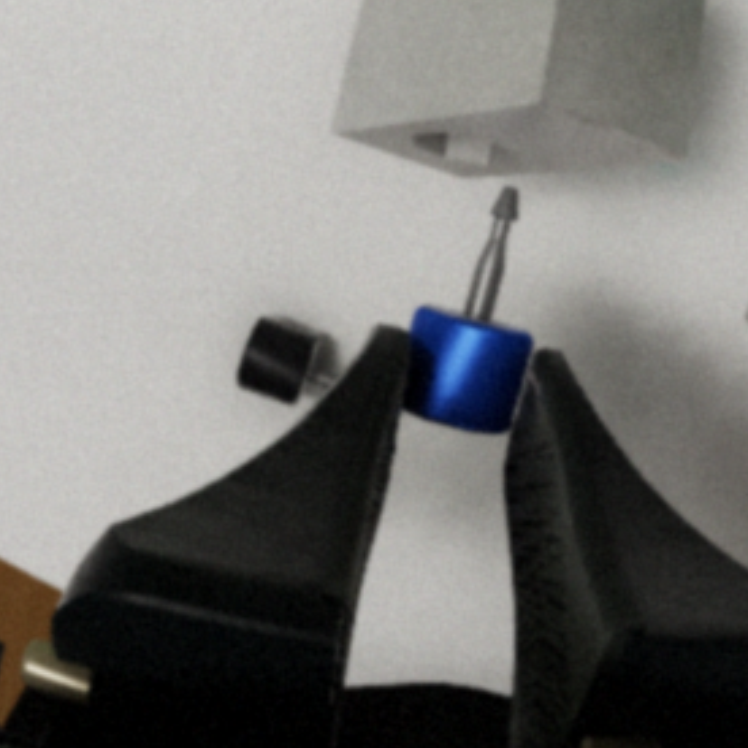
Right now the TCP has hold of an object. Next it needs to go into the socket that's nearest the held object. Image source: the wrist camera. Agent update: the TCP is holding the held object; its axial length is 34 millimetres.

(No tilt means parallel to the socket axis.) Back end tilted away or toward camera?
away

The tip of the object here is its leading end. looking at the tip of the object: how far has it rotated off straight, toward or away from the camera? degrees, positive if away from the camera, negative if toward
-6°

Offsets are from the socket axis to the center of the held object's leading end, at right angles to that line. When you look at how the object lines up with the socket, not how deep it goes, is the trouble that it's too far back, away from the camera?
No

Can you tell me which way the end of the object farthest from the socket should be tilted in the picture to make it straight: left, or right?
Right

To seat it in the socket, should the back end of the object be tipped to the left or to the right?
right

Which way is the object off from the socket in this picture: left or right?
right

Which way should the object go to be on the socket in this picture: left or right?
left
